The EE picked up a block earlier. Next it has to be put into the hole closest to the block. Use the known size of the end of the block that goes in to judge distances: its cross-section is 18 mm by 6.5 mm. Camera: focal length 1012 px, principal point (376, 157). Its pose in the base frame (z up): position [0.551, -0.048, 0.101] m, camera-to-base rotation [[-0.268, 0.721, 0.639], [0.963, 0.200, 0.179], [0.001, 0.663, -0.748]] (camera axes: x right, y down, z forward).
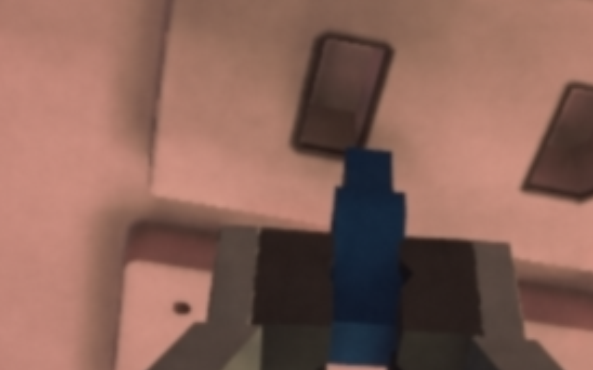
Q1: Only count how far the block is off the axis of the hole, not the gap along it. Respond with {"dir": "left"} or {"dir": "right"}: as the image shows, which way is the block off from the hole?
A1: {"dir": "right"}
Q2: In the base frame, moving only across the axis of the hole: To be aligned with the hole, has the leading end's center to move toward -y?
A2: Yes
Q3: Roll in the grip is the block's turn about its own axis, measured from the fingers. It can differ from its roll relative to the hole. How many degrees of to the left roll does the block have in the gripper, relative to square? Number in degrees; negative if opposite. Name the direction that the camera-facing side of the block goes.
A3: 0
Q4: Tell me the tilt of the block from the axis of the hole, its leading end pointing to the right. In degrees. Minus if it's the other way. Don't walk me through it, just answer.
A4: -1
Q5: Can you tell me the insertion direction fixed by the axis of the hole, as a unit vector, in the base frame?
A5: [0.00, 0.00, -1.00]
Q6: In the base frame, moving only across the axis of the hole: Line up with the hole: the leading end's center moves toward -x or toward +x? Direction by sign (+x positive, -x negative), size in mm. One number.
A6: -8.7
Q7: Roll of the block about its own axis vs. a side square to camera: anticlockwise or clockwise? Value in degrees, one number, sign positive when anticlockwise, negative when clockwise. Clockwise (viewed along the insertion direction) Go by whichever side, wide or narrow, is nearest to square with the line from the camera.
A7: -5
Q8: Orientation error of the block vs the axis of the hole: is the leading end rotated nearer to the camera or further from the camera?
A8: Nearer
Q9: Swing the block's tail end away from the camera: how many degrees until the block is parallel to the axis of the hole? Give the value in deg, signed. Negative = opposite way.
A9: -5
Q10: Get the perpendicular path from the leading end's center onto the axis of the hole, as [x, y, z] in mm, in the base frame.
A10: [-8.7, -5.7, 0.0]
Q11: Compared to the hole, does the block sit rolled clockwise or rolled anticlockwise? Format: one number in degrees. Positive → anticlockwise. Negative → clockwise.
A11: 8
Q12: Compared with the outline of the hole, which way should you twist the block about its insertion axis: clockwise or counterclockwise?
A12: Twist it clockwise.
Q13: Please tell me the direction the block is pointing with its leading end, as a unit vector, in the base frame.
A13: [-0.08, -0.03, -1.00]
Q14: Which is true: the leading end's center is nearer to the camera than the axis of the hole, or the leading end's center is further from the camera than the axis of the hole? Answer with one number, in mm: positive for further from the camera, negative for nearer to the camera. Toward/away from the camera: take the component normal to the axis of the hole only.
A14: 9.8
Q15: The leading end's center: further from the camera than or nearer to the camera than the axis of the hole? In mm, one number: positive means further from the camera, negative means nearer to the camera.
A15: 9.8
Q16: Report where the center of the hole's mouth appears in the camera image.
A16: (341, 100)
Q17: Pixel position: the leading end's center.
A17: (363, 192)
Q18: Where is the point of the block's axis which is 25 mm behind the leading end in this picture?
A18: (362, 340)
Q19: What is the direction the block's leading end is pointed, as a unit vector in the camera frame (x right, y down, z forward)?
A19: [-0.01, -0.72, 0.69]
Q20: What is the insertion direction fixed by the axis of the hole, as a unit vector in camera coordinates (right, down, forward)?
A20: [0.00, -0.66, 0.75]
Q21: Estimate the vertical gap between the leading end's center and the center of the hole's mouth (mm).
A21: 8.4 mm
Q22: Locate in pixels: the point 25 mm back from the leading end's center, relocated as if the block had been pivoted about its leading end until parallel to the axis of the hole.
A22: (361, 330)
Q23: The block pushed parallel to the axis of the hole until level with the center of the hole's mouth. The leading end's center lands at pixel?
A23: (363, 153)
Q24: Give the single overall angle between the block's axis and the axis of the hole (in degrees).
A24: 5 degrees
